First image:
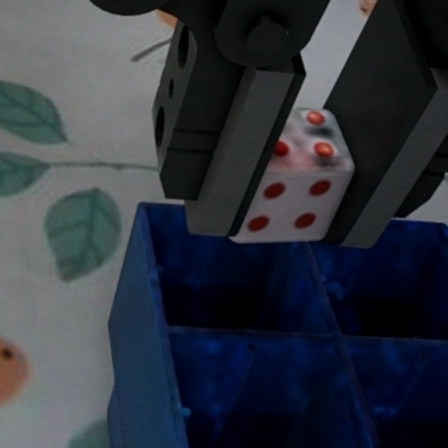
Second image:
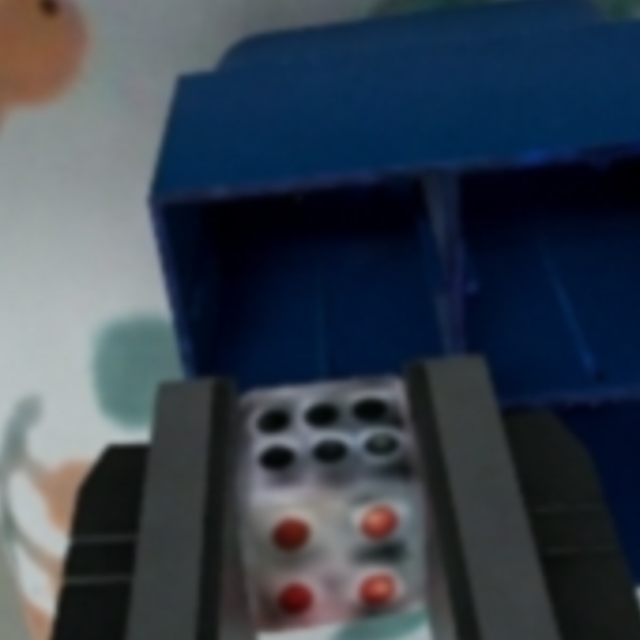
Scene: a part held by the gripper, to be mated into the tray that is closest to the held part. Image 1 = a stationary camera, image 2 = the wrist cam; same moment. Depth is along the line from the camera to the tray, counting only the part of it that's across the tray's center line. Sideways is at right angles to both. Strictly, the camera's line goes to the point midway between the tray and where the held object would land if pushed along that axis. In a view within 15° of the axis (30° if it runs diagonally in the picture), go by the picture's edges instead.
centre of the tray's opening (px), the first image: (234, 266)
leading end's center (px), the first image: (267, 212)
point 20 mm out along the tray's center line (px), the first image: (264, 184)
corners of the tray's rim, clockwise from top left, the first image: (146, 206), (294, 215), (333, 334), (166, 325)
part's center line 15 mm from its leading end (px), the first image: (294, 142)
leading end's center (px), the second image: (325, 445)
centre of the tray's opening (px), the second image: (316, 309)
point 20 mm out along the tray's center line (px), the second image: (321, 423)
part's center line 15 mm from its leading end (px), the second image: (332, 557)
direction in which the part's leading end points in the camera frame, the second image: [0.06, -0.54, 0.84]
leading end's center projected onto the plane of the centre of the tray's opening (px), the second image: (321, 343)
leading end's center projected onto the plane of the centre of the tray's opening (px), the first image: (240, 285)

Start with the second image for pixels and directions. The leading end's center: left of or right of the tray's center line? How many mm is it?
0 mm

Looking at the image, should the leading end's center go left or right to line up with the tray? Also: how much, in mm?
0 mm

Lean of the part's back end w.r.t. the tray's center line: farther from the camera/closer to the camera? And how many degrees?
0 degrees

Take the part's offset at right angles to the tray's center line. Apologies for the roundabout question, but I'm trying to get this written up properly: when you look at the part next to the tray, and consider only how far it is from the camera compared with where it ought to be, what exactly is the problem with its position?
It's too far from the camera

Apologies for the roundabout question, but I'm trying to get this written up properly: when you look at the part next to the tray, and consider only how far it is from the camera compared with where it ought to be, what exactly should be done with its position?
Move it closer to the camera
